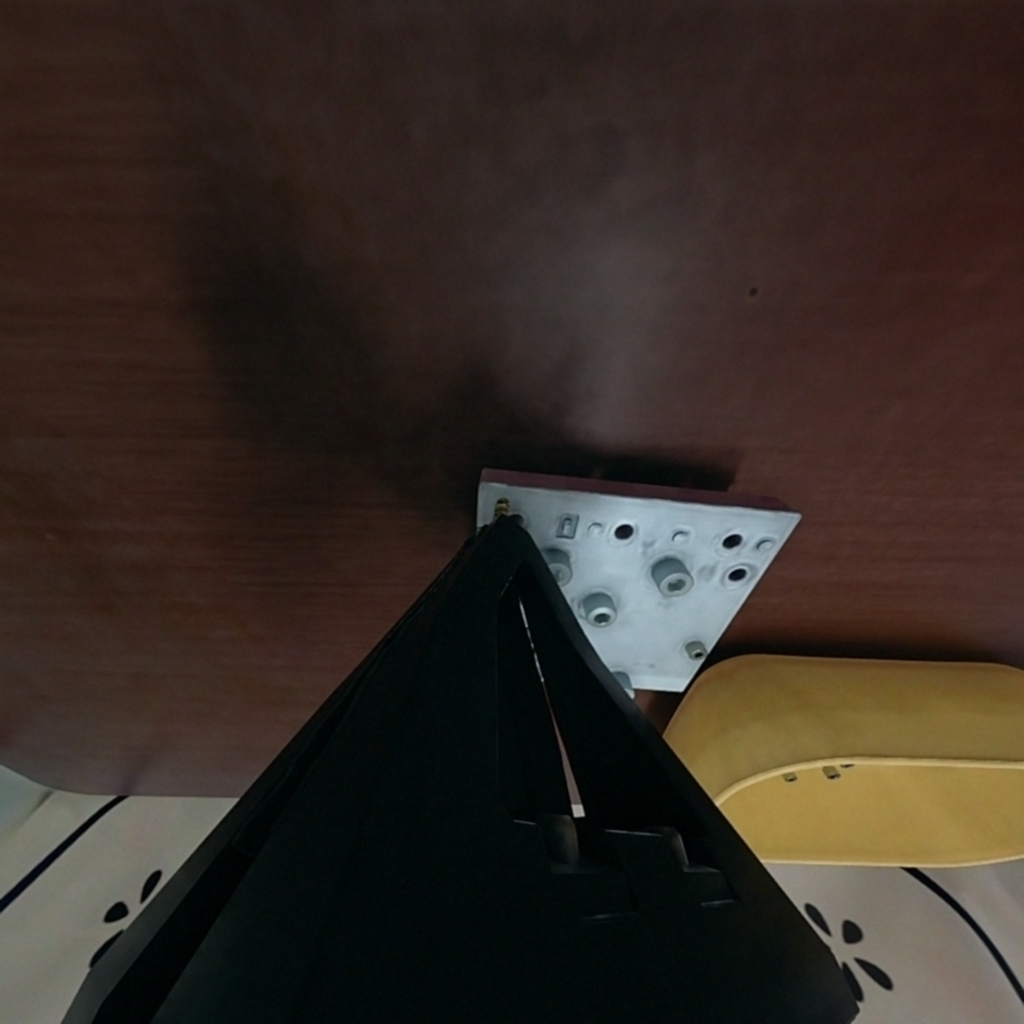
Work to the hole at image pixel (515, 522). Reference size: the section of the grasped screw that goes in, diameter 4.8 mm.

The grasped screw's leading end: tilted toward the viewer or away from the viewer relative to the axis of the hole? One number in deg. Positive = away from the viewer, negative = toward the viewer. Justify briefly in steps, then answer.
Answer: If it were straight, the grasped screw would be seen about 30° from end-on
It's seen about 35° from end-on
Its rear end leans 35 - 30 = 5° away from the viewer, so its leading end points toward the viewer
Answer: -5

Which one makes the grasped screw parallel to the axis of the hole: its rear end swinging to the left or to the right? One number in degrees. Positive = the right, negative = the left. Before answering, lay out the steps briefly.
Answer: Leading end at [503, 502]
10 mm back along its center line: [500, 520]
If it were straight, that would be at [501, 517]
The difference has a component of 1.5 px to the left
At about 3.21 px/mm, that's 1.5 / 3.21 = 0.5 mm
Its rear end leans asin(0.5 / 10) = 3° that way, so its leading end points to the right
Answer: 3

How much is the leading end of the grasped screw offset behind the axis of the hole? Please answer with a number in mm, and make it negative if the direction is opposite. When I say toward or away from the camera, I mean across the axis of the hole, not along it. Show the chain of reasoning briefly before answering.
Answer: Leading end at [503, 502], hole at [515, 522]
Gap along the axis ≈ 0.8 mm
Pushed straight in, it lands at [503, 500]
Its miss has a component of 20.9 px toward the viewer
Scale that way ≈ 2.46 px/mm
Offset = 20.9 / 2.46 = 8.5 mm
Answer: -8.5

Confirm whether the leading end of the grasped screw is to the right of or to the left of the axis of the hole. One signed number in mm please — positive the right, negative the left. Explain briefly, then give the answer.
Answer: Leading end at [503, 502], hole at [515, 522]
Gap along the axis ≈ 0.8 mm
Pushed straight in, it lands at [503, 500]
Its miss has a component of 13.1 px to the left
Scale that way ≈ 2.88 px/mm
Offset = 13.1 / 2.88 = 4.5 mm
Answer: -4.5

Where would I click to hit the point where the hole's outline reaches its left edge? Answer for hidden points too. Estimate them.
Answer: [506, 521]

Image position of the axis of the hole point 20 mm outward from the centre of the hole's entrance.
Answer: [515, 558]

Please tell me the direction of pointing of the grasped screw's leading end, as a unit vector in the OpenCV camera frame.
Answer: [0.06, -0.59, 0.80]

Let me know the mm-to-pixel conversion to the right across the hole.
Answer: 2.8

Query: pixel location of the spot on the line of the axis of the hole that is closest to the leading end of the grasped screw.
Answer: [515, 523]
